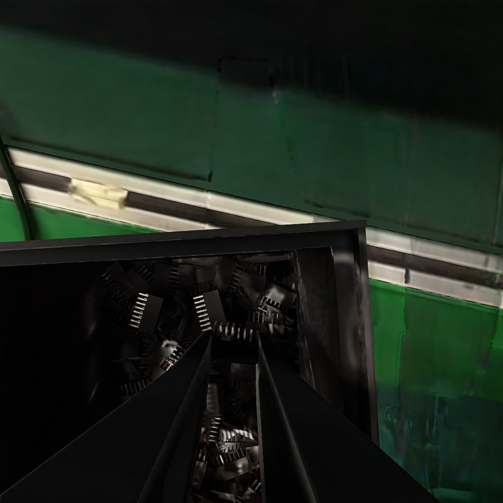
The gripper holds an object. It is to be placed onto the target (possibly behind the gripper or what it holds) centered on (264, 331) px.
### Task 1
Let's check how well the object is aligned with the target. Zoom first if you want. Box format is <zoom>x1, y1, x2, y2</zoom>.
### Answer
<zoom>170, 280, 310, 420</zoom>
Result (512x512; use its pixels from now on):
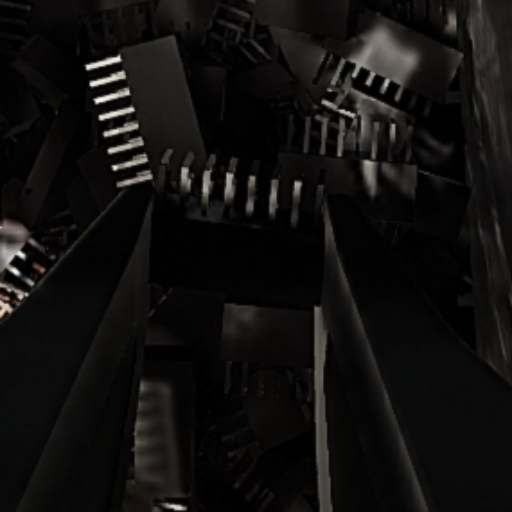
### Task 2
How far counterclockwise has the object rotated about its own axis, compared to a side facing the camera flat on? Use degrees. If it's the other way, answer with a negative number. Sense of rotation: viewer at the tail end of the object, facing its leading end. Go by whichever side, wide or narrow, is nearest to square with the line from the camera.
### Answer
11
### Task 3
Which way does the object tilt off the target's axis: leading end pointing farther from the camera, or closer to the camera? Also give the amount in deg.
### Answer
Closer, 11°
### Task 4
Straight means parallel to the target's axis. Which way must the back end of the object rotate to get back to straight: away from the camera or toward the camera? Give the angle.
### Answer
Toward the camera, 11°
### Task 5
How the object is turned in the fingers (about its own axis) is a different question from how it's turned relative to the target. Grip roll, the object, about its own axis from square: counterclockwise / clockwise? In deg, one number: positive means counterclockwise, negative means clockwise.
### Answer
-1
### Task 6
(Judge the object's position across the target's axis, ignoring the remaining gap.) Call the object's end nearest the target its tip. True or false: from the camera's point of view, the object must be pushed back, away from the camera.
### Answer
True
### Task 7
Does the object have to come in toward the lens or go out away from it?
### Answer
out
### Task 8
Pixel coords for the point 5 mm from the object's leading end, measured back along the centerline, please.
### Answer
(234, 237)
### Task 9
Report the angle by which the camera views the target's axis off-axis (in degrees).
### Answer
17°
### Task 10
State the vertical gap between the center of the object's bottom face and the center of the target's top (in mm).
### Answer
29.8 mm
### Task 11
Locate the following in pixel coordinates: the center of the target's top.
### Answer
(345, 187)
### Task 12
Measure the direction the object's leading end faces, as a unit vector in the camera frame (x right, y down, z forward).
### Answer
[0.09, -0.17, 0.98]
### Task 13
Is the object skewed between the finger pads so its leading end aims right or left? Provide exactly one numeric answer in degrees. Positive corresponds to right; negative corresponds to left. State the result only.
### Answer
8
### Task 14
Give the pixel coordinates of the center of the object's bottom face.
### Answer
(241, 214)
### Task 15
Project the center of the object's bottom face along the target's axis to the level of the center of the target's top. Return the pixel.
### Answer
(258, 148)
